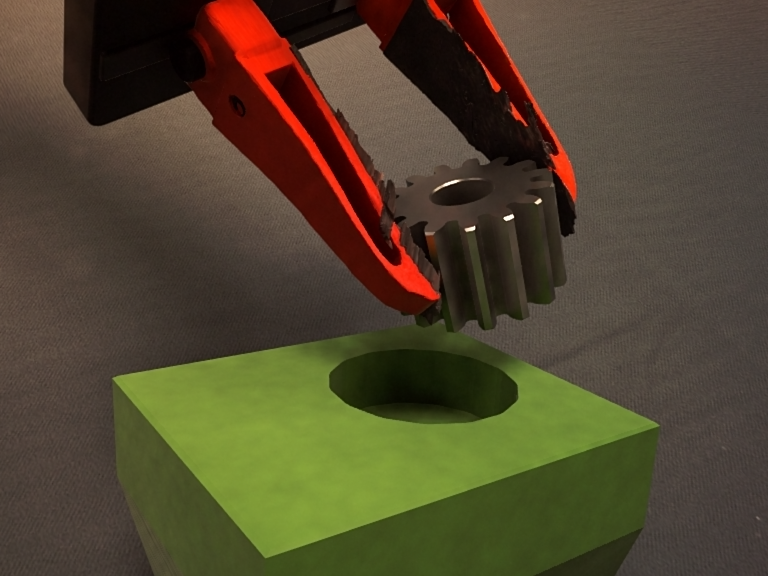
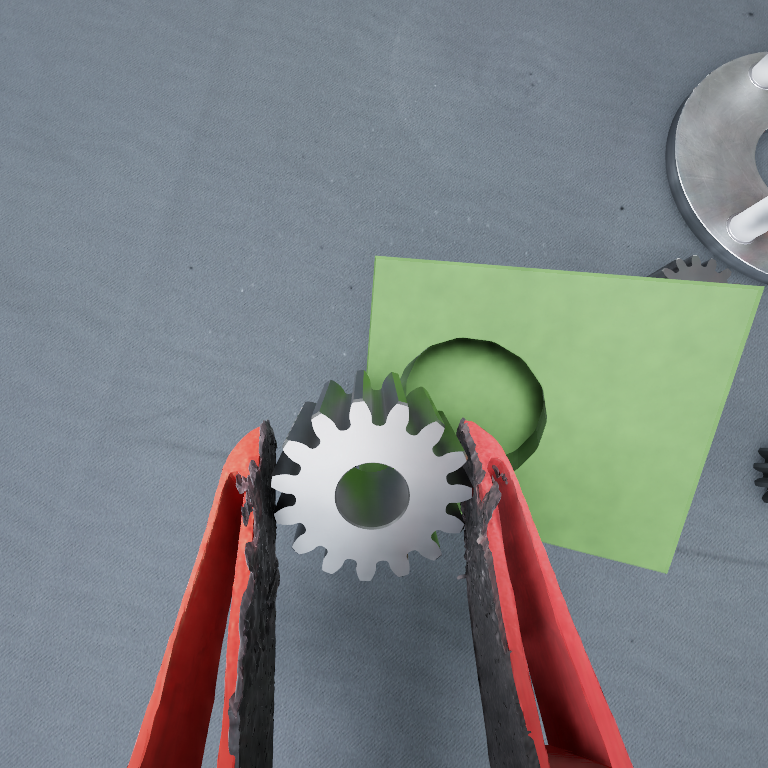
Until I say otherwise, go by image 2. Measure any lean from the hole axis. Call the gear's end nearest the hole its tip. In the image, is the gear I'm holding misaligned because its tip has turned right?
No
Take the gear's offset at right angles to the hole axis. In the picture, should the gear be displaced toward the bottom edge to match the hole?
No
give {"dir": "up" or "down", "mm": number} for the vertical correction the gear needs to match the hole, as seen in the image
{"dir": "up", "mm": 6}
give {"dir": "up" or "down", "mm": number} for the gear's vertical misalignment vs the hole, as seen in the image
{"dir": "down", "mm": 6}
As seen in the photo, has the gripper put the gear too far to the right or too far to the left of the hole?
It has put it too far to the left.
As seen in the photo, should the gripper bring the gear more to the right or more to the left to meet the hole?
It should bring it more to the right.
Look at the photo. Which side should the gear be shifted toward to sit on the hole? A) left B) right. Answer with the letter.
B
